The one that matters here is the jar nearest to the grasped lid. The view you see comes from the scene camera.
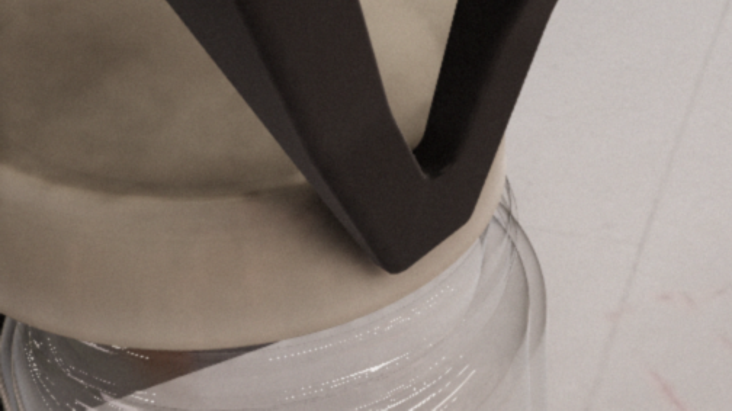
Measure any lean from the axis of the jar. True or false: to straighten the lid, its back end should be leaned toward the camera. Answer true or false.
false
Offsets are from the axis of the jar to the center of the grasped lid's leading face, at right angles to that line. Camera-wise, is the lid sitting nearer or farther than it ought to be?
farther
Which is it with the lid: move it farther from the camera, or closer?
Move it closer to the camera, 4.6 mm.
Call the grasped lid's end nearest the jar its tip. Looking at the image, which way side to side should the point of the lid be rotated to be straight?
Right
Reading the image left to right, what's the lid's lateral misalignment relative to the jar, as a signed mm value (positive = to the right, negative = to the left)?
-5.0 mm
